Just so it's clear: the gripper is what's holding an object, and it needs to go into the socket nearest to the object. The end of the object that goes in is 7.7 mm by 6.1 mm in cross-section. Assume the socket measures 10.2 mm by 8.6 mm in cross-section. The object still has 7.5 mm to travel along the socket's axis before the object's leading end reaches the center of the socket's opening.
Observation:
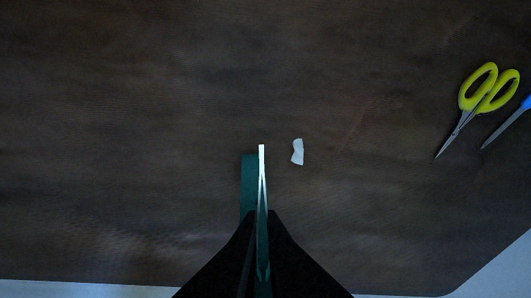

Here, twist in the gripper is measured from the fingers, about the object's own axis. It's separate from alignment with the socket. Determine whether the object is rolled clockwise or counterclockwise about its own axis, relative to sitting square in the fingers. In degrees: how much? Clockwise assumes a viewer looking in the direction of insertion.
Counterclockwise, 1 deg
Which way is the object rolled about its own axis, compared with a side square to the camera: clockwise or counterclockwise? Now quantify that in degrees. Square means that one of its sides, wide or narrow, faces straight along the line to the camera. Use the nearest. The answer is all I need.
Counterclockwise, 1 deg
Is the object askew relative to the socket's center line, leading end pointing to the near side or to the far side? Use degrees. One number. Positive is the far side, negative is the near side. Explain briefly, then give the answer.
If it were straight, the object would be seen about 27° from end-on
It's seen about 35° from end-on
Its rear end leans 35 - 27 = 8° to the far side, so its leading end points to the near side
Answer: -8
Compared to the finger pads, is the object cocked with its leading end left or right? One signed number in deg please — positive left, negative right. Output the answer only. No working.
1
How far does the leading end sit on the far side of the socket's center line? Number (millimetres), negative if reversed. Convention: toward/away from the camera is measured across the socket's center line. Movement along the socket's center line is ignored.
-10.5
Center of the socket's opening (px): (258, 268)
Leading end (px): (263, 279)
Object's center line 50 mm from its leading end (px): (262, 207)
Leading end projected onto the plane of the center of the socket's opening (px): (263, 286)
